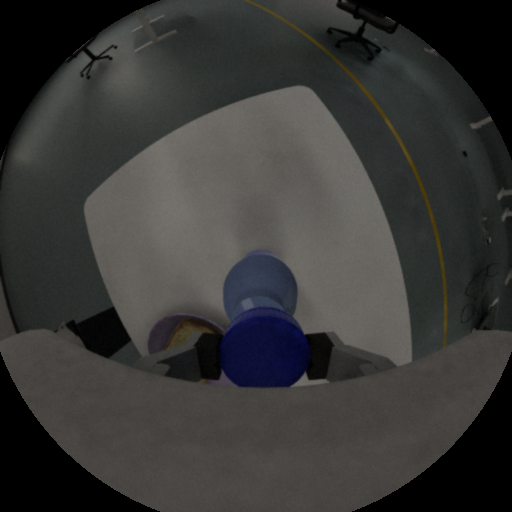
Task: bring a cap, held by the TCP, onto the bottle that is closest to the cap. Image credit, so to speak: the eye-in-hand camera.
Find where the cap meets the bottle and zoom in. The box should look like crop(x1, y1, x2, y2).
crop(200, 290, 320, 410)
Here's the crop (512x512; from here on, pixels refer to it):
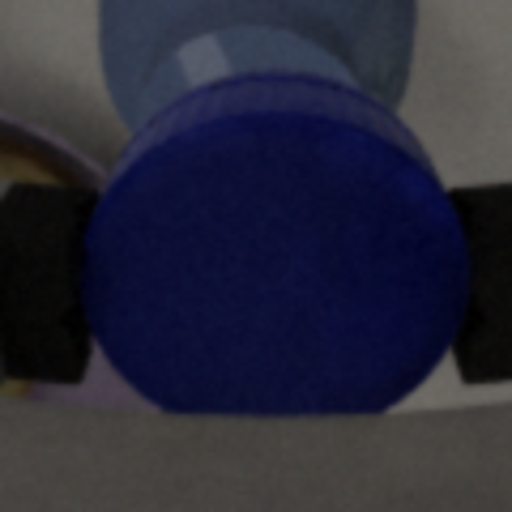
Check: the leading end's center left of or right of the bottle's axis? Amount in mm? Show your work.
Leading end at (273, 229), bottle at (255, 136)
Gap along the axis ≈ 23.6 mm
Pushed straight on, it lands at (271, 148)
Its miss has a component of 15.5 px right
Scale that way ≈ 6.86 px/mm
Offset = 15.5 / 6.86 = 2.3 mm
So: 2.3 mm right
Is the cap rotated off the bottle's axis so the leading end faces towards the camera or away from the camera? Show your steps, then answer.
Leading end at (273, 229)
10 mm back along its center line: (273, 264)
If it were straight, that would be at (274, 274)
The difference has a component of 9.6 px towards the camera
At about 7.38 px/mm, that's 9.6 / 7.38 = 1.3 mm
Its back end leans asin(1.3 / 10) = 7° that way, so its leading end points away from the camera
So: Away
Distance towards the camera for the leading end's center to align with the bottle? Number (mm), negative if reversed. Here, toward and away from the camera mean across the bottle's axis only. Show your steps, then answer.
Leading end at (273, 229), bottle at (255, 136)
Gap along the axis ≈ 23.6 mm
Pushed straight on, it lands at (271, 148)
Its miss has a component of 11.6 px away from the camera
Scale that way ≈ 6.1 px/mm
Offset = 11.6 / 6.1 = 1.9 mm
So: 1.9
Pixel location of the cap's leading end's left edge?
(105, 225)
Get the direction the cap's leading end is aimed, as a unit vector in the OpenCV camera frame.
[0.04, 0.06, 1.00]
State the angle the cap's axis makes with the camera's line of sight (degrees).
23
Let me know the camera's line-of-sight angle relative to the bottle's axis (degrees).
24
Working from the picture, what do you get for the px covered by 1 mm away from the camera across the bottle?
6.1
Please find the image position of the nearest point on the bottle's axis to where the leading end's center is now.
(254, 216)
